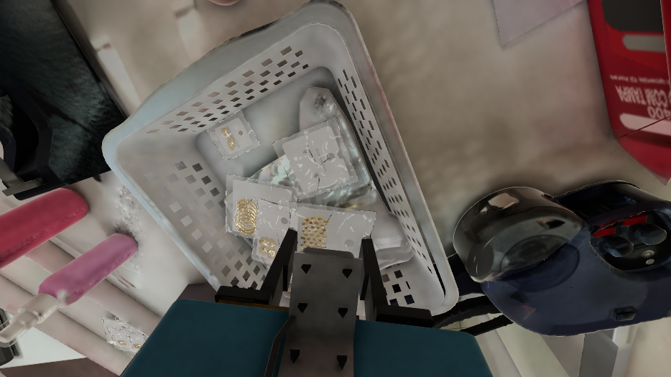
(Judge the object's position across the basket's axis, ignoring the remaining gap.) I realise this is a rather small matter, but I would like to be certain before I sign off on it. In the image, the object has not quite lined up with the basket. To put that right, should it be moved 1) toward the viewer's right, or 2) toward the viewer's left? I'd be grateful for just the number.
2

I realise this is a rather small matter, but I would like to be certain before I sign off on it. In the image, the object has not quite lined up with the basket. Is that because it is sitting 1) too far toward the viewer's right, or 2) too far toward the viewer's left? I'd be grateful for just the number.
1
